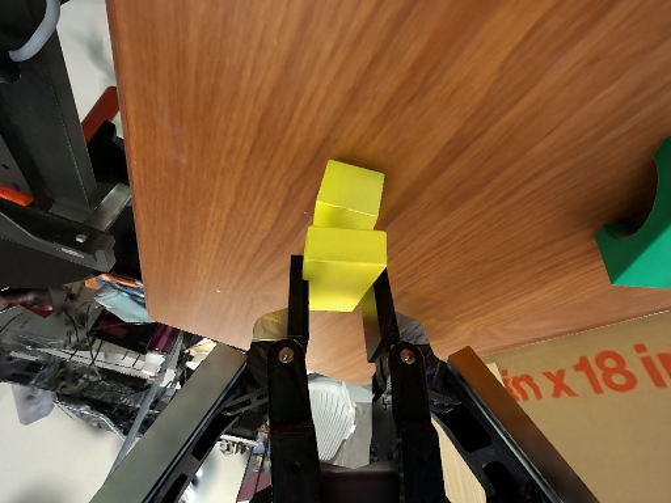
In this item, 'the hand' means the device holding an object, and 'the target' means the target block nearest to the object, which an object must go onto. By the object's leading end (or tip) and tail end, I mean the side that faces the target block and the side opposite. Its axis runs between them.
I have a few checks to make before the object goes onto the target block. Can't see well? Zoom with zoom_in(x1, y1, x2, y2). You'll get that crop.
zoom_in(280, 180, 440, 340)
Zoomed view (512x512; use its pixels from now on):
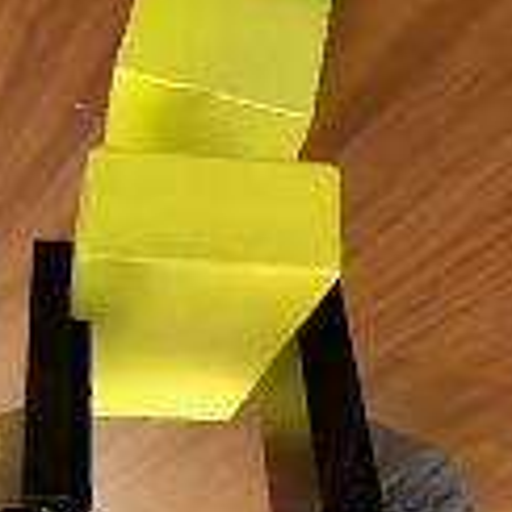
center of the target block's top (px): (196, 160)
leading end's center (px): (175, 258)
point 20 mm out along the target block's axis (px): (171, 270)
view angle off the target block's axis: 51.6 deg
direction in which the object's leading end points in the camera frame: [-0.01, -0.90, 0.43]
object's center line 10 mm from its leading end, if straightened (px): (161, 319)
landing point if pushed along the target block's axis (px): (198, 160)
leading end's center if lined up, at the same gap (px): (173, 258)
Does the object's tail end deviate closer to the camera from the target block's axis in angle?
no
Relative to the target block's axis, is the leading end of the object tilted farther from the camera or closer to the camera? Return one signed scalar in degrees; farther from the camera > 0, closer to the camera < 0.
-8.0
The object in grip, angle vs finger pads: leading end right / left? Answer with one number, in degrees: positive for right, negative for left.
0.1
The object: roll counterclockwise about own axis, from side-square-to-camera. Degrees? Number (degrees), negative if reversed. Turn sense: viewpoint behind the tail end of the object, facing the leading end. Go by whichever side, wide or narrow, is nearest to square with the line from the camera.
-9.1
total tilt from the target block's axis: 14.5 deg
